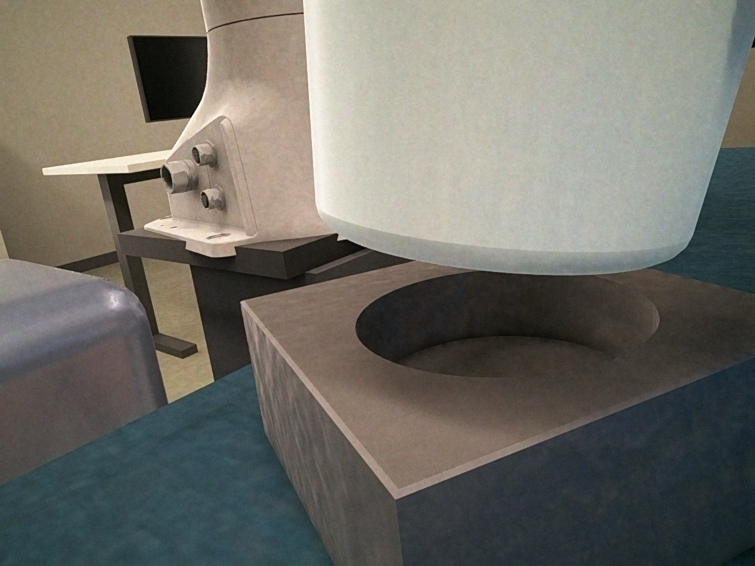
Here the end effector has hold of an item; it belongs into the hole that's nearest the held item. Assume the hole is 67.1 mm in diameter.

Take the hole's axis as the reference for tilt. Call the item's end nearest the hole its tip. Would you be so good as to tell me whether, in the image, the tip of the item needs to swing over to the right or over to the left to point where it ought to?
It needs to swing 9° over to the right.

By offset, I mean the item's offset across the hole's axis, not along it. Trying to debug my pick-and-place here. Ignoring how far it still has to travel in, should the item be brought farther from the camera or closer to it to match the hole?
Farther

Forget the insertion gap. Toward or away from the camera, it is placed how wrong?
Too much toward the camera
